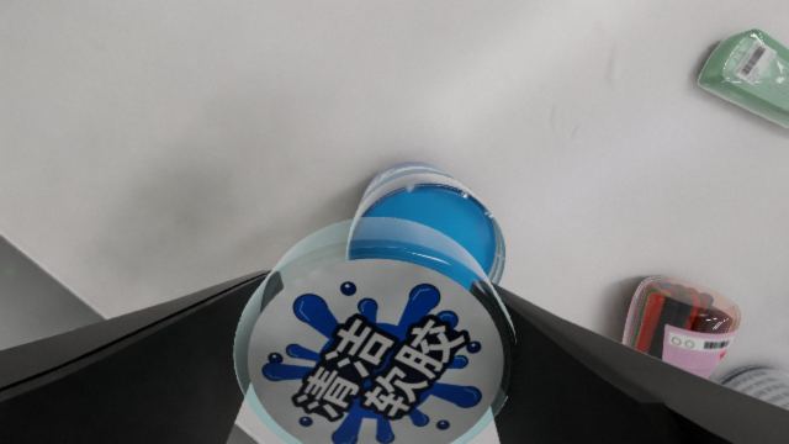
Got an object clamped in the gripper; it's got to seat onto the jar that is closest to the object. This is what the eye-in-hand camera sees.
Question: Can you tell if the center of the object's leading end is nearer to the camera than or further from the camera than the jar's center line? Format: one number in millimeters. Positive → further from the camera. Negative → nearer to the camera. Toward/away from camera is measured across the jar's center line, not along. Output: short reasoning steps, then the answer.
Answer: Leading end at [379, 328], jar at [426, 264]
Gap along the axis ≈ 34.1 mm
Pushed straight on, it lands at [382, 270]
Its miss has a component of 1.1 px further from the camera
Scale that way ≈ 2.28 px/mm
Offset = 1.1 / 2.28 = 0.5 mm
=> +0.5
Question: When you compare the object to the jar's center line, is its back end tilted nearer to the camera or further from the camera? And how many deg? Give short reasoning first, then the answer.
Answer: Leading end at [379, 328]
10 mm back along its center line: [377, 354]
If it were straight, that would be at [378, 355]
The difference has a component of 0.2 px nearer to the camera
At about 3.26 px/mm, that's 0.2 / 3.26 = 0.1 mm
Its back end leans asin(0.1 / 10) = 1° that way, so its leading end points further from the camera
=> nearer, 1°
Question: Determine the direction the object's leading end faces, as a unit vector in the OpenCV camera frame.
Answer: [-0.01, -0.31, 0.95]
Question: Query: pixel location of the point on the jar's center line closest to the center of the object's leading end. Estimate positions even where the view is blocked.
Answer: [442, 319]
